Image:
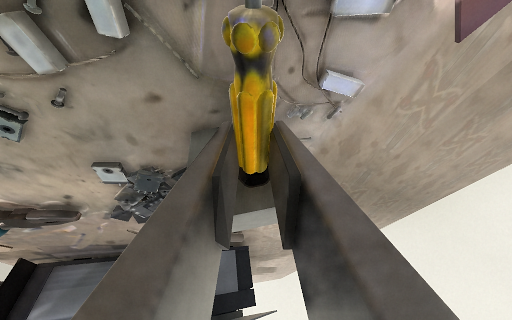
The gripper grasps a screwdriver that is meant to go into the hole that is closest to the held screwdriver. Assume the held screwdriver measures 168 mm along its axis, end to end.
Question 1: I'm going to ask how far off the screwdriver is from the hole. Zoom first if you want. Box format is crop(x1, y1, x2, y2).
crop(150, 40, 350, 240)
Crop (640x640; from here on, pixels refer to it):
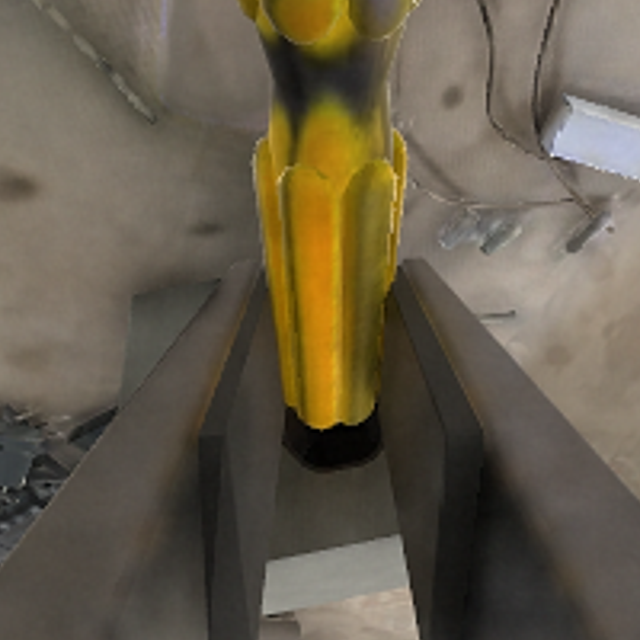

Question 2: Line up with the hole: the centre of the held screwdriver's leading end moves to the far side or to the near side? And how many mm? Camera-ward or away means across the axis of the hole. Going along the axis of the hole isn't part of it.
1.6 mm to the near side

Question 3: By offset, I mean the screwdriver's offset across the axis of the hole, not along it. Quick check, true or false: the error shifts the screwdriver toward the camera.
False

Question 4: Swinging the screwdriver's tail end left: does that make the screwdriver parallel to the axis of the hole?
yes

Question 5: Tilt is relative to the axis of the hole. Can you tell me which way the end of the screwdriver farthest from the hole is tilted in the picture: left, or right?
Right

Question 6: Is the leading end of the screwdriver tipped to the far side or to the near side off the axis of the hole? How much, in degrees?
2 degrees to the far side

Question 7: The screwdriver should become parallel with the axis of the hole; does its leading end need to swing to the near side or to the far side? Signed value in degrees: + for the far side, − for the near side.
-2
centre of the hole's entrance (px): [335, 422]
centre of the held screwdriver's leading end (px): [331, 397]
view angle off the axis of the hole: 36 degrees
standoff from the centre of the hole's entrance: 5.8 mm
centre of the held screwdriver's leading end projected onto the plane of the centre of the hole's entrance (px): [334, 415]
